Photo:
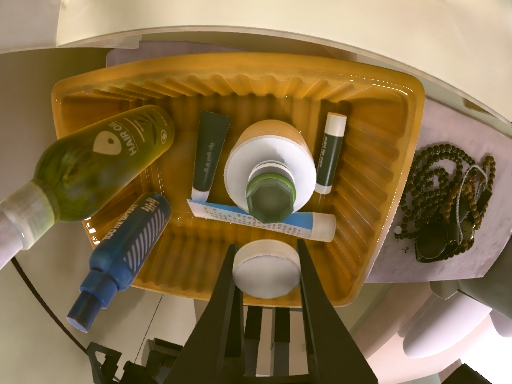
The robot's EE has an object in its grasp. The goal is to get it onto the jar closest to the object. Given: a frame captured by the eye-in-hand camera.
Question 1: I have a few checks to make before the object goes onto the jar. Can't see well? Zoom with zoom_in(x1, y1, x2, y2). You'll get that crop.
zoom_in(170, 190, 340, 360)
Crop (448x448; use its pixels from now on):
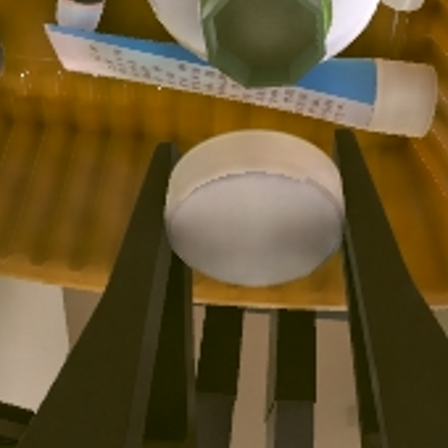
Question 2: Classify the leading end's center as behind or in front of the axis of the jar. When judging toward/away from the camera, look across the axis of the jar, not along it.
Behind
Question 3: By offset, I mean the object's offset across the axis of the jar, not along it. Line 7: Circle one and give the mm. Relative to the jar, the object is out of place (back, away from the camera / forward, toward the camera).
Back, away from the camera, 16.5 mm
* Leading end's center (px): x=255, y=195
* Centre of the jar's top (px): x=264, y=39
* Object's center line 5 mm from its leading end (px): x=255, y=214
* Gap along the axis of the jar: 28.2 mm
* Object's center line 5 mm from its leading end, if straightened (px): x=254, y=215
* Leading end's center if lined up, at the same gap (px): x=259, y=126
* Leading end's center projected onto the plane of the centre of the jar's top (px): x=261, y=103
